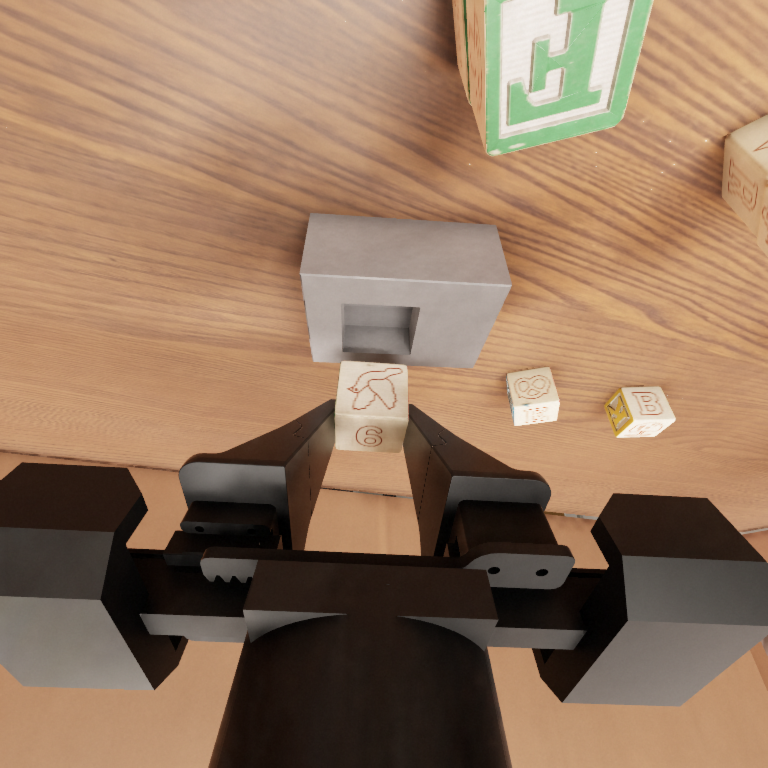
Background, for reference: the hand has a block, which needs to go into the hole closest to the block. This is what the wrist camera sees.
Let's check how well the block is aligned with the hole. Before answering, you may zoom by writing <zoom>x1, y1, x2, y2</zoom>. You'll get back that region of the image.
<zoom>230, 230, 470, 470</zoom>
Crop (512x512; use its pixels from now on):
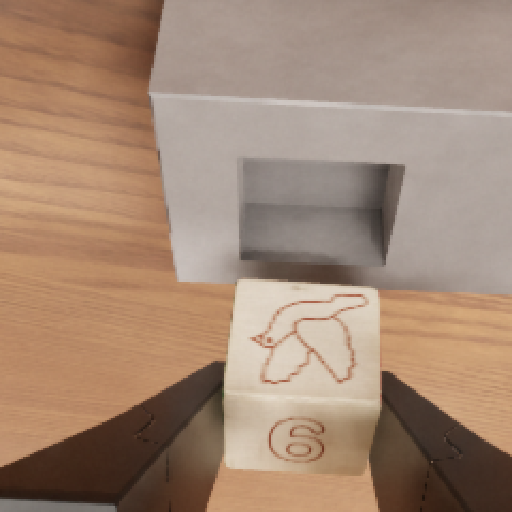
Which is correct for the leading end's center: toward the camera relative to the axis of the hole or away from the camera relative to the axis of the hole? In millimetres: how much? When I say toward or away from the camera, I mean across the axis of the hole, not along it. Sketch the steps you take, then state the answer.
Leading end at [303, 323], hole at [316, 216]
Gap along the axis ≈ 16.5 mm
Pushed straight in, it lands at [305, 265]
Its miss has a component of 48.9 px away from the camera
Scale that way ≈ 2.8 px/mm
Offset = 48.9 / 2.8 = 17.5 mm
Answer: Away, 17.5 mm
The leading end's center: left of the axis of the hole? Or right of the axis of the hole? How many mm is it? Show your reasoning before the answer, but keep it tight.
Leading end at [303, 323], hole at [316, 216]
Gap along the axis ≈ 16.5 mm
Pushed straight in, it lands at [305, 265]
Its miss has a component of 11.2 px left
Scale that way ≈ 4.42 px/mm
Offset = 11.2 / 4.42 = 2.5 mm
Answer: Left, 2.5 mm
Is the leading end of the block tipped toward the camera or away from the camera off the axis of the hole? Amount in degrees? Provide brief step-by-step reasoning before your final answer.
If it were straight, the block would be seen about 57° from end-on
It's seen about 52° from end-on
Its rear end leans 57 - 52 = 5° toward the camera, so its leading end points away from the camera
Answer: Away, 5°
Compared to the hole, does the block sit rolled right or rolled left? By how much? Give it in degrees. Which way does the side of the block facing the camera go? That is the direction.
0°
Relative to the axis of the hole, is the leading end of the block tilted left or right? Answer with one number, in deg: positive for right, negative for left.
+1
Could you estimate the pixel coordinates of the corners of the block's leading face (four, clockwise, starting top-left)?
[235, 274], [379, 284], [363, 365], [237, 357]
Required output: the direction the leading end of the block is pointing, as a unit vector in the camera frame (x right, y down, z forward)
[0.02, -0.79, 0.61]
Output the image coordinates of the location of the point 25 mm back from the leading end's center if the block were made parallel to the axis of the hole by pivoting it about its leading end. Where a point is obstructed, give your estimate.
[302, 424]
